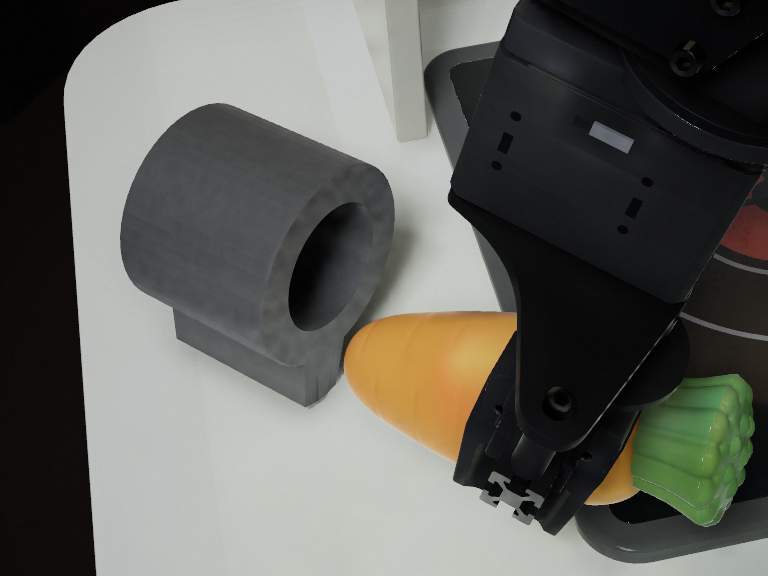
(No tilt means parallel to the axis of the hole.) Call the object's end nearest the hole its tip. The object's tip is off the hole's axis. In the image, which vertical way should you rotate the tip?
Up
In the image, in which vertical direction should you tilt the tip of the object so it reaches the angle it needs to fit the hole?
Up
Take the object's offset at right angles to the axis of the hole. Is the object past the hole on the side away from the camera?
No
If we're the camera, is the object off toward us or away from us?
toward us
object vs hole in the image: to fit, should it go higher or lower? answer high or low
high
